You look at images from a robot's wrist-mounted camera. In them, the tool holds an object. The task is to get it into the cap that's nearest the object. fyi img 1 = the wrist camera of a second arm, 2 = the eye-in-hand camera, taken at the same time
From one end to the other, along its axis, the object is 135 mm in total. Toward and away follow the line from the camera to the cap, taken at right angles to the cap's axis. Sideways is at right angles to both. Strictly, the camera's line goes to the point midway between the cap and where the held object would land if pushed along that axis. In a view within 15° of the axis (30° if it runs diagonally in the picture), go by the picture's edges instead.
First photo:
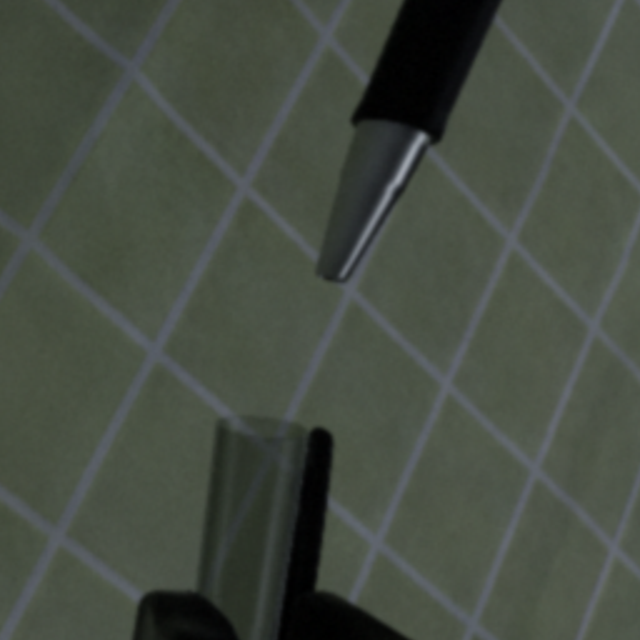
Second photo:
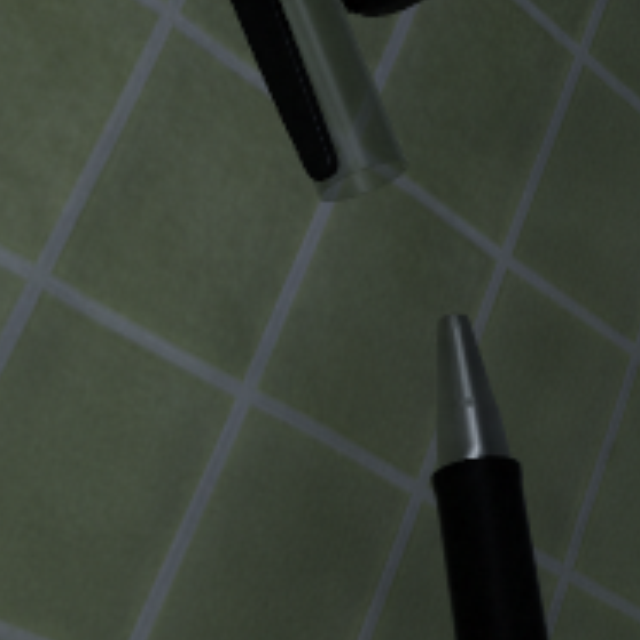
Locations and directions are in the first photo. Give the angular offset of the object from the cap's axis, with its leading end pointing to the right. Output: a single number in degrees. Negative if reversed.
-14
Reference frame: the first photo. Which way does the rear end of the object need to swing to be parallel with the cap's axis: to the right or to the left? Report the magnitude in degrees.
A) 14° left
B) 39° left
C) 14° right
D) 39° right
A
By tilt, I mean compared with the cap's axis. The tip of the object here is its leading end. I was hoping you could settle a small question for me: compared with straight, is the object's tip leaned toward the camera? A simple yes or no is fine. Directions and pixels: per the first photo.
Yes
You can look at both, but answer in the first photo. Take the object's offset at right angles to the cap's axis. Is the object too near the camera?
Yes
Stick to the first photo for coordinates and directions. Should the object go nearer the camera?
No
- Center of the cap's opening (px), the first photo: [261, 426]
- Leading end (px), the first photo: [329, 279]
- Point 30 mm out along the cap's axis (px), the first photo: [301, 149]
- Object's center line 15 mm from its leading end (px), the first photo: [392, 135]
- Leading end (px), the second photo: [452, 318]
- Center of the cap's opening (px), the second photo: [364, 182]
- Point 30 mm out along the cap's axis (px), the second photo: [473, 455]
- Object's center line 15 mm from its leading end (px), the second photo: [475, 466]
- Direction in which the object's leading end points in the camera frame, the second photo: [-0.15, -0.91, 0.39]
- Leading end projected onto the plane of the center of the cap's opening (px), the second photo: [388, 160]
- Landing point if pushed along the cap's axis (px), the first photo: [304, 438]
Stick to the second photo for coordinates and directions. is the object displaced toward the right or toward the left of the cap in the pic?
toward the right
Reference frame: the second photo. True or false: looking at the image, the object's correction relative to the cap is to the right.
False
